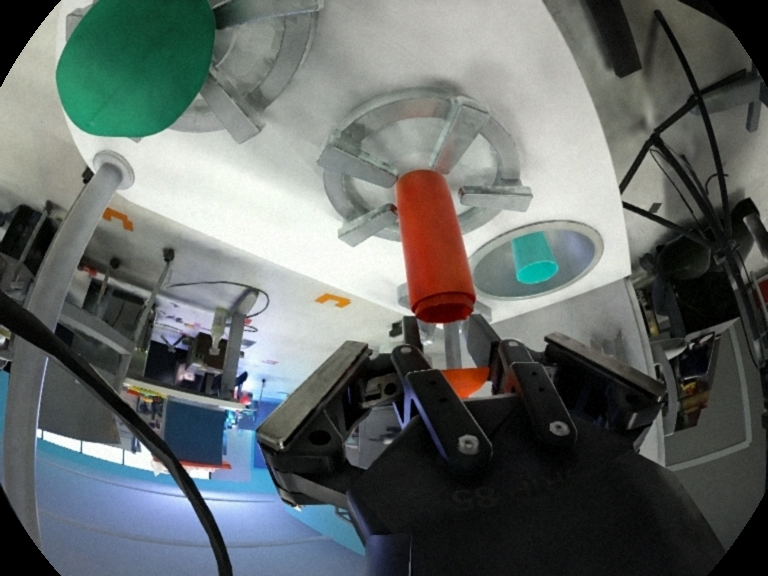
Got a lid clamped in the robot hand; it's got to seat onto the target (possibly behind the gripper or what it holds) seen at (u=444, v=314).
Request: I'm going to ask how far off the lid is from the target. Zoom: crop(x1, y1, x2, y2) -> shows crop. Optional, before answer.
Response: crop(390, 270, 510, 390)
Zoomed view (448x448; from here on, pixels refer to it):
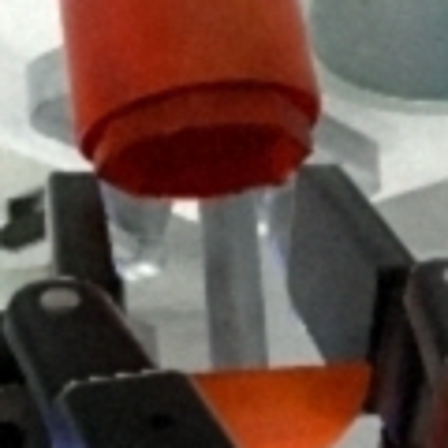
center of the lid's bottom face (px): [232, 372]
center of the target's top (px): [203, 164]
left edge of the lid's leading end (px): [93, 376]
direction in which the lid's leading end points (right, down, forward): [0.01, -0.95, 0.32]
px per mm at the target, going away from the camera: 2.7
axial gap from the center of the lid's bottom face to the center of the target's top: 28.4 mm
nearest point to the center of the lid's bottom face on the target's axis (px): [218, 372]
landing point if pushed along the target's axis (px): [216, 165]
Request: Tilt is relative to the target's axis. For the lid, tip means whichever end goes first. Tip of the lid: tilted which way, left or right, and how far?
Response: 2° to the right
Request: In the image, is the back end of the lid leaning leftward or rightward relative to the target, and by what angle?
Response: Leftward, 2°
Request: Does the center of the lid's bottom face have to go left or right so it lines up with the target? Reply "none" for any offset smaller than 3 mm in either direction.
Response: none
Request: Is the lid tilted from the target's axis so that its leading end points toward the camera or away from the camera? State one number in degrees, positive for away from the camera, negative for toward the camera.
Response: -8
